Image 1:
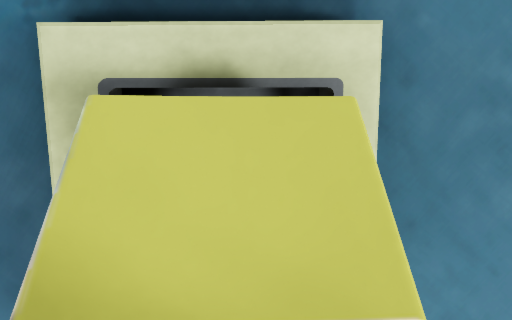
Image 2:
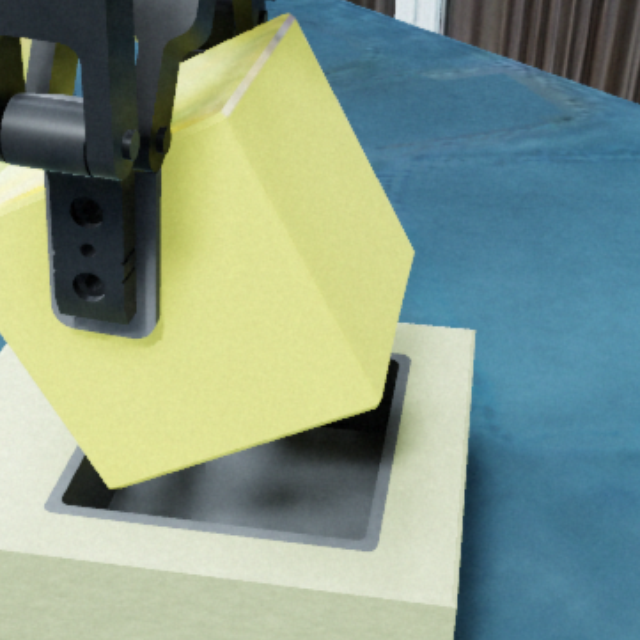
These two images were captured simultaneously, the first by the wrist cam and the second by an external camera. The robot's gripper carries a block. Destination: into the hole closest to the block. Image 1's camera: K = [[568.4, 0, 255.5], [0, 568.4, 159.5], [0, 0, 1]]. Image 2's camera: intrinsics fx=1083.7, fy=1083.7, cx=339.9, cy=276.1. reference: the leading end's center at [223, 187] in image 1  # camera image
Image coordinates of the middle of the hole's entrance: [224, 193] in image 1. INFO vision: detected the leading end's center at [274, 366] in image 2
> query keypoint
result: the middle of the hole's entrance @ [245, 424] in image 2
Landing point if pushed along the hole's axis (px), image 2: [275, 426]
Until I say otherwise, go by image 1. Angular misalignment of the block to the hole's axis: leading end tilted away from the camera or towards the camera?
Towards
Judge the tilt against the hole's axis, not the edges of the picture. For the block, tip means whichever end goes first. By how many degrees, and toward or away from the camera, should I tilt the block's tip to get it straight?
28 degrees, away from the camera.
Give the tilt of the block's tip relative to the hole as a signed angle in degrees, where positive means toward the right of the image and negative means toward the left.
+2°
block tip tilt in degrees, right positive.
2
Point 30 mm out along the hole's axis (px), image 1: [226, 224]
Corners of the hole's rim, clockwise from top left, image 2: [150, 334], [399, 359], [368, 541], [56, 504]
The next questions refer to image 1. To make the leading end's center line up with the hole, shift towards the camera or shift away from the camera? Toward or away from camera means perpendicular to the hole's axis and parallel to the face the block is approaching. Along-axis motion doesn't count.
Away
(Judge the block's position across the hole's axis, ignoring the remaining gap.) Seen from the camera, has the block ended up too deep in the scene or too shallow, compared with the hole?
Too shallow
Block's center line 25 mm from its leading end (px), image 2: [226, 282]
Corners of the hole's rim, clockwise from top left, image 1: [107, 88], [334, 85], [329, 288], [121, 296]
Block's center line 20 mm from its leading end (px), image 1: [223, 238]
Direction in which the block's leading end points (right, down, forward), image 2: [0.43, 0.82, 0.37]
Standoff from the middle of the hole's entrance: 18.7 mm
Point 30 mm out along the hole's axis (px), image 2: [242, 325]
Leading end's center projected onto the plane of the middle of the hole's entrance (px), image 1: [222, 171]
